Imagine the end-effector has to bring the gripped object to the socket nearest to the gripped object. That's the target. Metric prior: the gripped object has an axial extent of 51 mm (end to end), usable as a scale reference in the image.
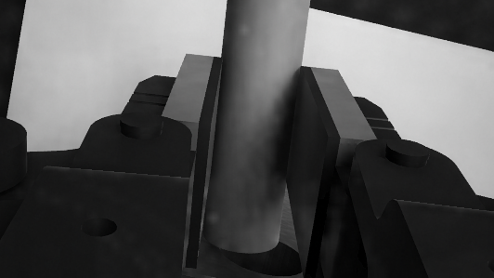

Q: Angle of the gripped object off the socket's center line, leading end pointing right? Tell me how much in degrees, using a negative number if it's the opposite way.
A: 6
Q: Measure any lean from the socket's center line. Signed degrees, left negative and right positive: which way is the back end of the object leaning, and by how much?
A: -6°
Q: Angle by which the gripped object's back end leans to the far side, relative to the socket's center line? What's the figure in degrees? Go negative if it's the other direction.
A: -1
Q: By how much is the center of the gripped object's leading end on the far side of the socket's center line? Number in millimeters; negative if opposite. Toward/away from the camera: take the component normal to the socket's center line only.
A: 0.1
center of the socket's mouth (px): [262, 253]
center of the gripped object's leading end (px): [240, 239]
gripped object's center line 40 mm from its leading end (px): [264, 36]
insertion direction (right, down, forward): [-0.22, 0.96, 0.20]
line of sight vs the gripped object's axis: 67°
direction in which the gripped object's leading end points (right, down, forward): [-0.11, 0.97, 0.20]
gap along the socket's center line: 1.6 mm
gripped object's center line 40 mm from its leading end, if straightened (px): [288, 40]
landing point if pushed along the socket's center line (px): [238, 246]
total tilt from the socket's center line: 7°
